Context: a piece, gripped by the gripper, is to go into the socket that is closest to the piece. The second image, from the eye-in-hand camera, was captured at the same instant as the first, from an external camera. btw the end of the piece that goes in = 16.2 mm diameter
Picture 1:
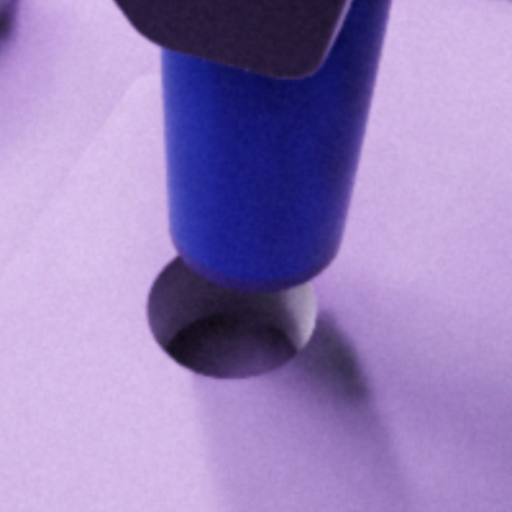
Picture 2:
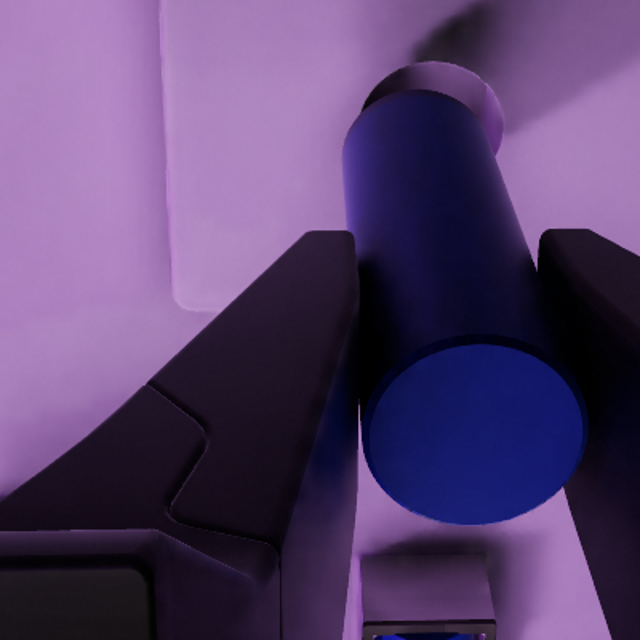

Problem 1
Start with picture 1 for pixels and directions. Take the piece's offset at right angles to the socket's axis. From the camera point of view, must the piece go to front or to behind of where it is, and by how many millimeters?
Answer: To front, 2.0 mm
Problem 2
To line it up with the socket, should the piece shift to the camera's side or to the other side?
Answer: the camera's side
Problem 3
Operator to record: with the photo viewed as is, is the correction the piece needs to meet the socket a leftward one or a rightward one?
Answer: Leftward
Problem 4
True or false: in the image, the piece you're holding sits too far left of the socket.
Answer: False
